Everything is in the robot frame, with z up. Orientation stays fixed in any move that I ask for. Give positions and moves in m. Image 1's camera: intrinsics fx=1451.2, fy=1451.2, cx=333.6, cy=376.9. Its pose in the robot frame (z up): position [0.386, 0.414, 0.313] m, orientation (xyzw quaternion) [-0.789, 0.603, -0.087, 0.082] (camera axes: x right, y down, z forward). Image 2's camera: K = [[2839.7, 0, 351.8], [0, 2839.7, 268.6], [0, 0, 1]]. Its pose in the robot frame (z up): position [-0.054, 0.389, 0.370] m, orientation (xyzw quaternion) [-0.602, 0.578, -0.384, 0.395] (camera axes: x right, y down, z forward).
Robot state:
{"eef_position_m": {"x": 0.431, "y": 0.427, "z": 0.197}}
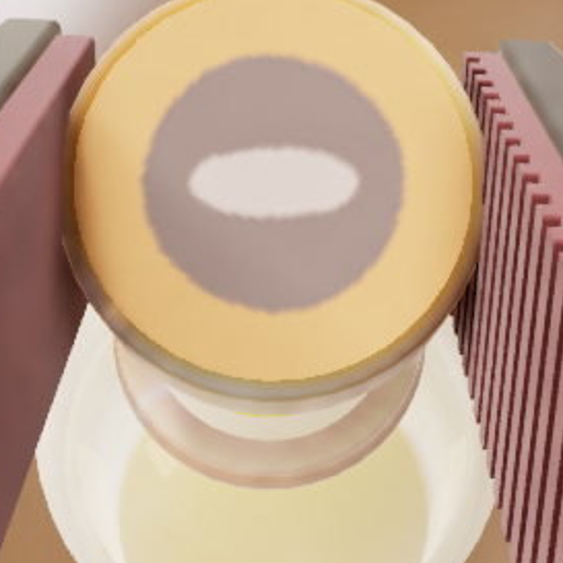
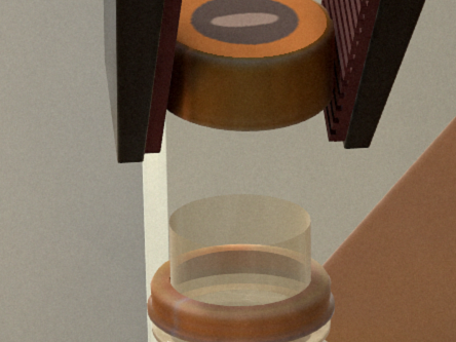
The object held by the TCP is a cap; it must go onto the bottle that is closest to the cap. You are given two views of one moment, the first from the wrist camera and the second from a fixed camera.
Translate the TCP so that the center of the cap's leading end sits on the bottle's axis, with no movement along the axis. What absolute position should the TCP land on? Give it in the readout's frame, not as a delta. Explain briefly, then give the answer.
Now at {"x": 0.431, "y": 0.427, "z": 0.197}
Move by {"x": 0.002, "y": 0.001, "z": 0.000}
x: 0.431 + 0.002 = 0.433
y: 0.427 + 0.001 = 0.428
z: 0.197 + 0.000 = 0.197
Answer: {"x": 0.433, "y": 0.428, "z": 0.197}

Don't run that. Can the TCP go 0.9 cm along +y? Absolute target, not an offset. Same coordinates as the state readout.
{"x": 0.431, "y": 0.436, "z": 0.197}
